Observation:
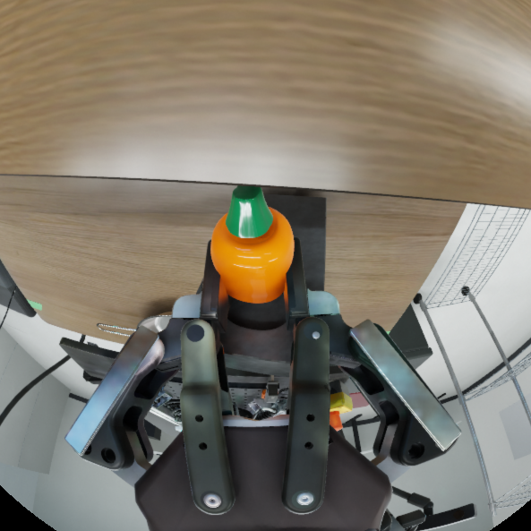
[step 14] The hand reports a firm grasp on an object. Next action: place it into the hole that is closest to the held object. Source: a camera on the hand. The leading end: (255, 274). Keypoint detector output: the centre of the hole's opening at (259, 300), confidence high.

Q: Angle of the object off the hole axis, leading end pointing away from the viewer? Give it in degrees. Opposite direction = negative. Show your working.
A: If it were straight, the object would be seen about 42° from end-on
It's seen about 31° from end-on
Its back end leans 42 - 31 = 11° toward the viewer, so its leading end points away from the viewer
So: +11
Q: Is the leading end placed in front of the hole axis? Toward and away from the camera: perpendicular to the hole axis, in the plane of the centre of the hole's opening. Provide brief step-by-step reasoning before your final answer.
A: Leading end at (255, 274), hole at (259, 300)
Gap along the axis ≈ 17.1 mm
Pushed straight in, it lands at (257, 296)
Its miss has a component of 4.4 px away from the viewer
Scale that way ≈ 1.54 px/mm
Offset = 4.4 / 1.54 = 2.9 mm
So: No
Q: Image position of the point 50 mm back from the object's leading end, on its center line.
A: (245, 196)
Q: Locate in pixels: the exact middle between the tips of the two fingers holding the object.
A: (254, 250)
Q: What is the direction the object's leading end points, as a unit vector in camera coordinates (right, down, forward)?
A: [0.01, 0.71, 0.70]
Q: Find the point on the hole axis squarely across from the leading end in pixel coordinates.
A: (256, 279)
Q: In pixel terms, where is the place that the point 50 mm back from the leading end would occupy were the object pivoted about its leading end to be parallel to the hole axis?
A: (244, 179)
